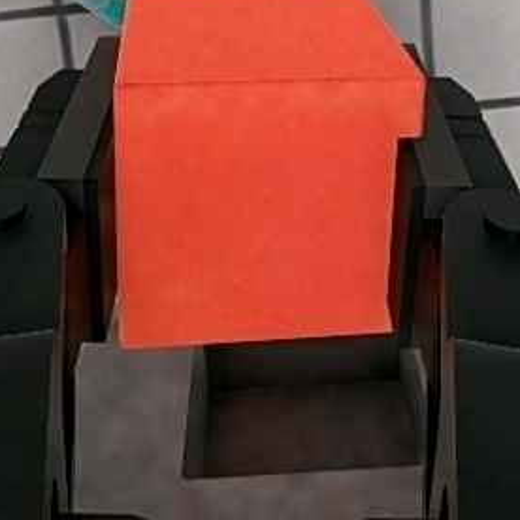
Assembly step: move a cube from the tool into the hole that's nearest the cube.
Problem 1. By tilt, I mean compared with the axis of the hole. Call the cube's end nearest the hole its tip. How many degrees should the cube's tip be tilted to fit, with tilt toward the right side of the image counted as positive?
5°
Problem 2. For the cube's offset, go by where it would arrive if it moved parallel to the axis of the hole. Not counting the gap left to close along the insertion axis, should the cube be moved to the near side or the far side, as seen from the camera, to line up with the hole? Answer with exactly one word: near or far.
far
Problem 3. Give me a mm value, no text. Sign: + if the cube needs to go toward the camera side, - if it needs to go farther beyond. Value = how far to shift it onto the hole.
-10.3
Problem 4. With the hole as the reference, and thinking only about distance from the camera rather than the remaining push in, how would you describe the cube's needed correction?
Further from the camera
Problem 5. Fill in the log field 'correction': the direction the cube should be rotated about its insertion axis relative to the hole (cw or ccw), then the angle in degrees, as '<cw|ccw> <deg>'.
cw 6
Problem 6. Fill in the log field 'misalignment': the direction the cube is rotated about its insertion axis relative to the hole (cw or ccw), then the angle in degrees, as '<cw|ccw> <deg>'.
ccw 6
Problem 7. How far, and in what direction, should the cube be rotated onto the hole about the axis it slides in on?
6 degrees clockwise
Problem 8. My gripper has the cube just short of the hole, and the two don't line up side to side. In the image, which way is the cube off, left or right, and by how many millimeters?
Left, 6.4 mm
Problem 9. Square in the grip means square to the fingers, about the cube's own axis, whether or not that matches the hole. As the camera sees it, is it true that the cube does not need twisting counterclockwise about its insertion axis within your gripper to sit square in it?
Yes
